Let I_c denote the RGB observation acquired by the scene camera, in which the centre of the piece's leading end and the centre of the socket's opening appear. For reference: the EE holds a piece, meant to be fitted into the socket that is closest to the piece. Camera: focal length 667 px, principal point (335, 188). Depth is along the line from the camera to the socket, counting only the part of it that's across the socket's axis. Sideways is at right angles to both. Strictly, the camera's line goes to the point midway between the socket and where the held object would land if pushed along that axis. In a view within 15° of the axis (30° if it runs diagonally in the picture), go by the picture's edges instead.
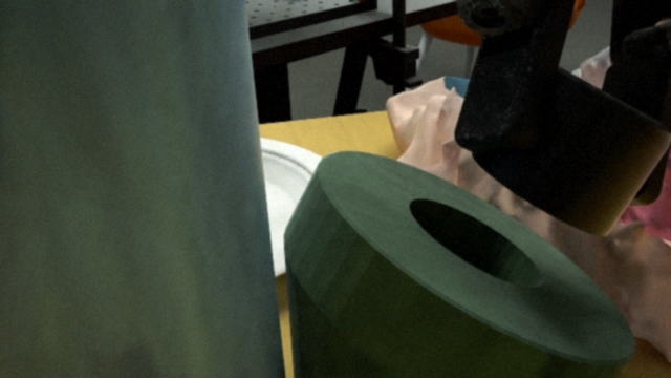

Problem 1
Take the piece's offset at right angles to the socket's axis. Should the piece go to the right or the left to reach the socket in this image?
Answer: The left
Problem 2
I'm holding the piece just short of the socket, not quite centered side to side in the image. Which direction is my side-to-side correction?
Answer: Leftward.
